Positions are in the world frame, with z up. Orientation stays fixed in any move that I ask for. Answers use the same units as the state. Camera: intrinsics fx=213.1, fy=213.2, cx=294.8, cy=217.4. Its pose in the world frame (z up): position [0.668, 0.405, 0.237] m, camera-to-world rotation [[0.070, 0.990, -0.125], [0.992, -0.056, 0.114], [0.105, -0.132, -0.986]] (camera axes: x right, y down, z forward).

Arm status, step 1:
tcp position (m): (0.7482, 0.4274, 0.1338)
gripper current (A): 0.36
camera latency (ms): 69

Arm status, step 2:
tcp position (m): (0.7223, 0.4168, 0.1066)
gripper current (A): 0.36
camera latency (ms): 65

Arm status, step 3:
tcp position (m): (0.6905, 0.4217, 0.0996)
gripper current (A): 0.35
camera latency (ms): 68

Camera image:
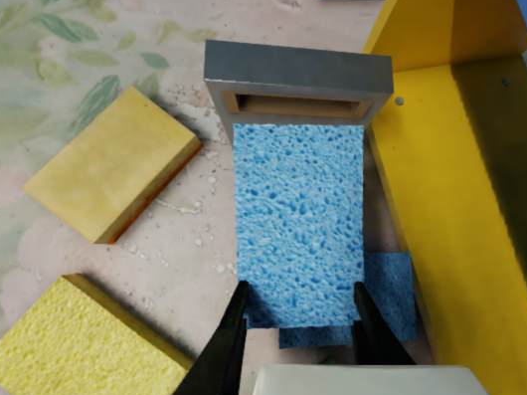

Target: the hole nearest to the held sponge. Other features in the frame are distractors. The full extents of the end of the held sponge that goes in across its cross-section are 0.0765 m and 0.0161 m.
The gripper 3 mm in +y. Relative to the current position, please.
(0.0000, 0.0030, 0.0000)
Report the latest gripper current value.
0.35 A
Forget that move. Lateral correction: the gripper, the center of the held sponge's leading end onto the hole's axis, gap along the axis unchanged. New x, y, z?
(0.6905, 0.4223, 0.0957)
